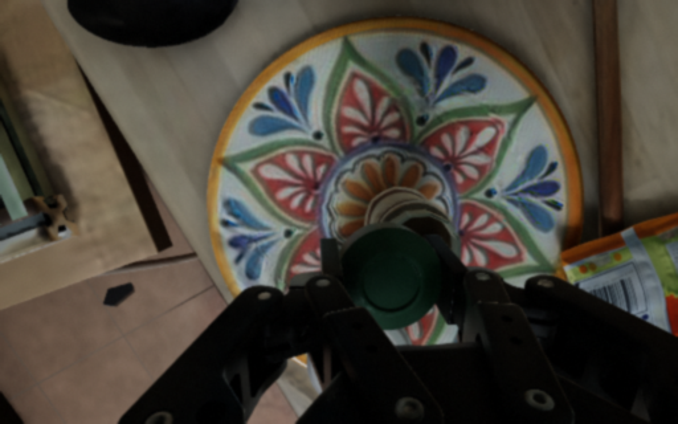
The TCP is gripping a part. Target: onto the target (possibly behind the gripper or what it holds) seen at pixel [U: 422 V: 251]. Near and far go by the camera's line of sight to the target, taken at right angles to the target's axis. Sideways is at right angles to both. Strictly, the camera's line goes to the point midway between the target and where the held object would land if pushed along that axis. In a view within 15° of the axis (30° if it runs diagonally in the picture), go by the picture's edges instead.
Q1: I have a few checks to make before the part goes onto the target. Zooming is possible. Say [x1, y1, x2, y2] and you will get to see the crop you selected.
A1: [190, 100, 500, 410]
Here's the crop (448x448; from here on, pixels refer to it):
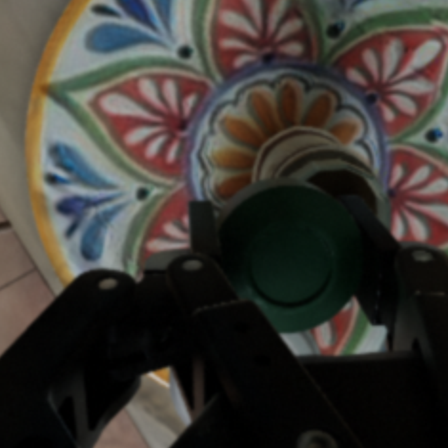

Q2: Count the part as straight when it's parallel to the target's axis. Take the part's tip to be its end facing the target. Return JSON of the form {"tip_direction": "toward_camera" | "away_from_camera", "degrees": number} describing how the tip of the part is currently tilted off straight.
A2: {"tip_direction": "toward_camera", "degrees": 4}

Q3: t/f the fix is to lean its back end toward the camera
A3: true

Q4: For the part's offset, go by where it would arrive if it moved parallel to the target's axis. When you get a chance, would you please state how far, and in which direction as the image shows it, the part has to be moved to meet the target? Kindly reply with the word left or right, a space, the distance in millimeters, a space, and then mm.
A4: right 18.4 mm

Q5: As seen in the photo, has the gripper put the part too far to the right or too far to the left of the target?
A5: It has put it too far to the left.

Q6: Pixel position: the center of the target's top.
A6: [336, 220]

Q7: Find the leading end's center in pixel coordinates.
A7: [279, 244]

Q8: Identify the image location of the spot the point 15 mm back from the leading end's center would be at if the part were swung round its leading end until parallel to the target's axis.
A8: [283, 260]

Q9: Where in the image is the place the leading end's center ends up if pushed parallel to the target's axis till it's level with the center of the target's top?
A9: [276, 234]

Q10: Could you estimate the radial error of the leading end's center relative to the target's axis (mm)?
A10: 18.9 mm
